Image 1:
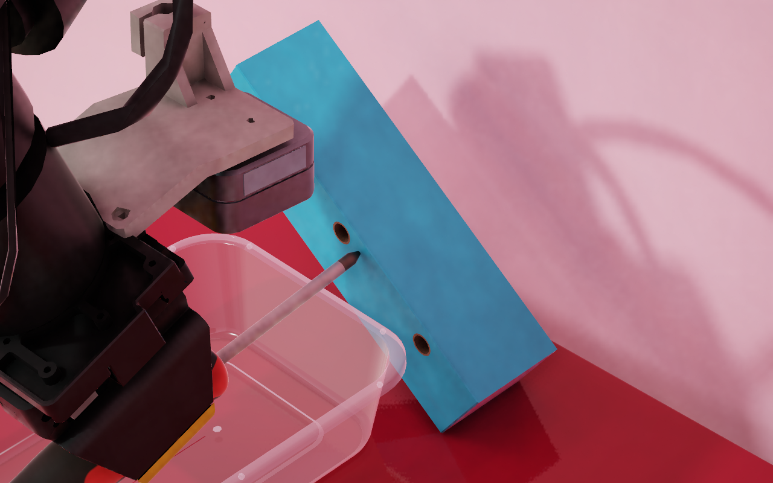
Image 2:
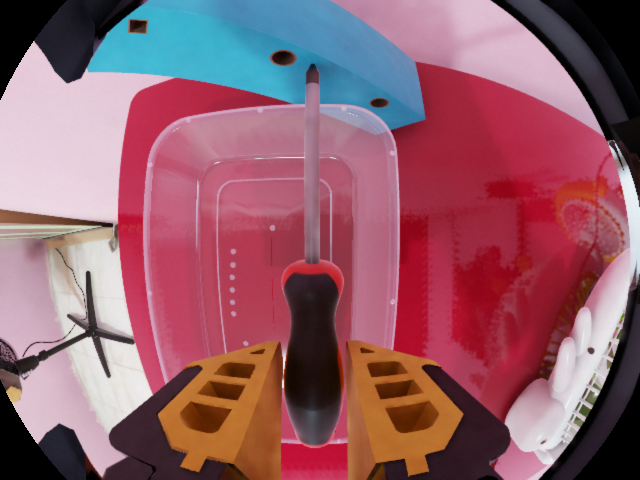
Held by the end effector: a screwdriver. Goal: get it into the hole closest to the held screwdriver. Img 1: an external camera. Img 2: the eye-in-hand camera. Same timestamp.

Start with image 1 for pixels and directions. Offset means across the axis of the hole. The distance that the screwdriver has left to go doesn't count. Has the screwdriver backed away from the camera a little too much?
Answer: No
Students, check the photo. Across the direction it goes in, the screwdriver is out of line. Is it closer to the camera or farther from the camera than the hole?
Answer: Closer
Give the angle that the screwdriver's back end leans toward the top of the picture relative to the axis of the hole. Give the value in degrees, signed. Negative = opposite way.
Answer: -5.2
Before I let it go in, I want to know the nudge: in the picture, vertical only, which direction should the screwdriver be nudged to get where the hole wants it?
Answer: Up
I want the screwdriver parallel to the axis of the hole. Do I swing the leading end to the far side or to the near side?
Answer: Far side
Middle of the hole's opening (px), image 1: (341, 233)
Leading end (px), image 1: (359, 252)
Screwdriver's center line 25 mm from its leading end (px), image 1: (308, 291)
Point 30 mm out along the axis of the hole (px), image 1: (278, 271)
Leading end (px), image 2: (312, 64)
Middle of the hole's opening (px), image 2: (283, 58)
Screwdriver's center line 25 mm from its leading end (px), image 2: (312, 128)
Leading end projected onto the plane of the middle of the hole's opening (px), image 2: (312, 63)
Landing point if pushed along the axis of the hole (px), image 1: (360, 251)
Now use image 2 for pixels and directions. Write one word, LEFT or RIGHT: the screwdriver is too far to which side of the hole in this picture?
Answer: RIGHT
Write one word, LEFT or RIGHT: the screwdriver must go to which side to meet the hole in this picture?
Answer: LEFT
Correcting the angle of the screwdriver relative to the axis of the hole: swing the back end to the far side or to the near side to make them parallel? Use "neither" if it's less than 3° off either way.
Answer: Near side
